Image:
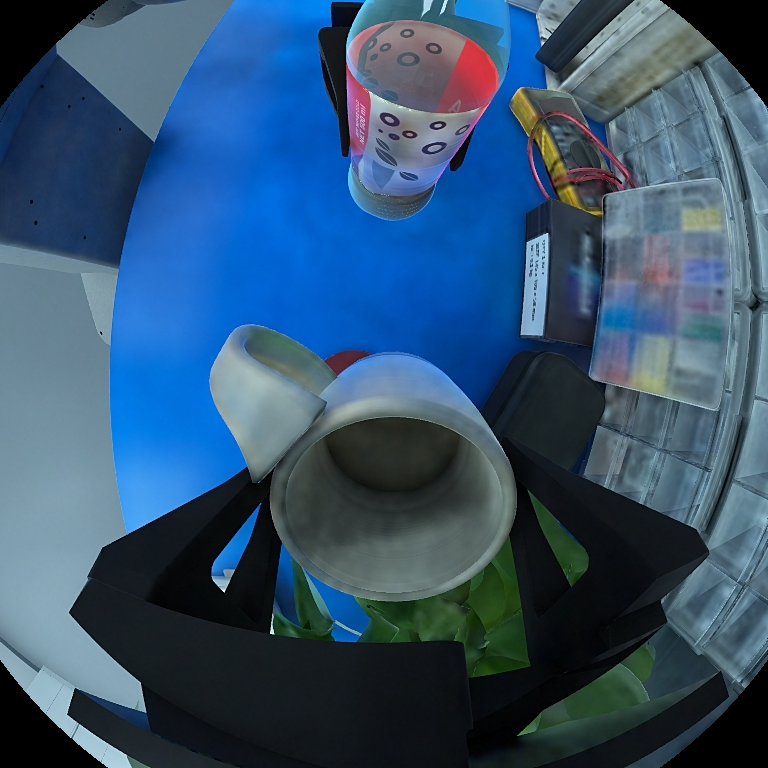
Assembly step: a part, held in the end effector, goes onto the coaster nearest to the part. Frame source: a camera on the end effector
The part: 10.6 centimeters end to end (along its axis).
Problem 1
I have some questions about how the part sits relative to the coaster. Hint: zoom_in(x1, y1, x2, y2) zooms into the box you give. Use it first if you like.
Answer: zoom_in(220, 240, 530, 550)
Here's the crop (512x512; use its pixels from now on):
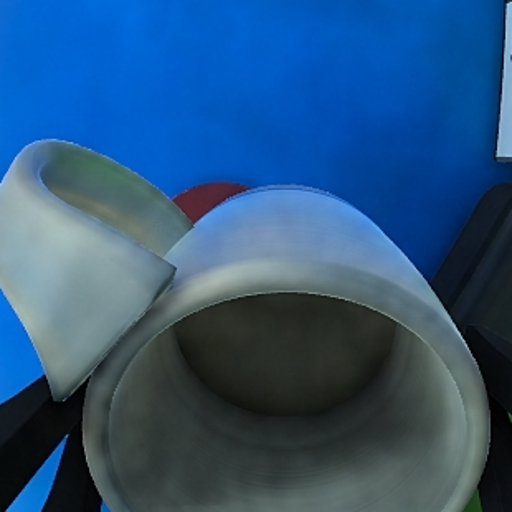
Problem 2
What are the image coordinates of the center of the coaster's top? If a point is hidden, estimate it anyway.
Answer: (220, 259)
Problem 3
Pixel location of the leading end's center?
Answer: (284, 299)
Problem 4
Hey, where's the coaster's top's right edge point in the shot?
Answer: (298, 258)
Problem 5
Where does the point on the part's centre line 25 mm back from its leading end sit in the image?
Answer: (286, 323)
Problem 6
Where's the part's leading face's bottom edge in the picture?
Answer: (283, 402)
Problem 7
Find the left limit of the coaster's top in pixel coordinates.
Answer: (143, 261)
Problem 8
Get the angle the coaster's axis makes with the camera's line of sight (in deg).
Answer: 11
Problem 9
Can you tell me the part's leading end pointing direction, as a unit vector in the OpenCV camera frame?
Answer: [0.00, -0.18, 0.98]
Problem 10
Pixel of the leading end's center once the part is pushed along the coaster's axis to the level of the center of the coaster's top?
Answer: (258, 242)
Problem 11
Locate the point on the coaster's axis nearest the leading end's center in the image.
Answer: (224, 328)
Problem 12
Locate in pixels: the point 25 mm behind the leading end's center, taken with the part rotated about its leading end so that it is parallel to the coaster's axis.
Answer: (295, 321)
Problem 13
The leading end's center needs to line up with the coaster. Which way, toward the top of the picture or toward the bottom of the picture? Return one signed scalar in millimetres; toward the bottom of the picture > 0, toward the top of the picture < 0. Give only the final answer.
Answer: 10
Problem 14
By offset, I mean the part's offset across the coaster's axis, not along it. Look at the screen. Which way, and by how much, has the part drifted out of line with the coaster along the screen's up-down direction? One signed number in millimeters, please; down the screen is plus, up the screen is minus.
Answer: -10 mm
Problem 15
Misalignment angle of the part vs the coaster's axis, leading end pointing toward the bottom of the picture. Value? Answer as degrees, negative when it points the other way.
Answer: -1
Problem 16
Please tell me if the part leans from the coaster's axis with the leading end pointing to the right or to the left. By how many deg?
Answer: 6° right
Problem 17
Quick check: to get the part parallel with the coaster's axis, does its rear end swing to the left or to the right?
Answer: Right
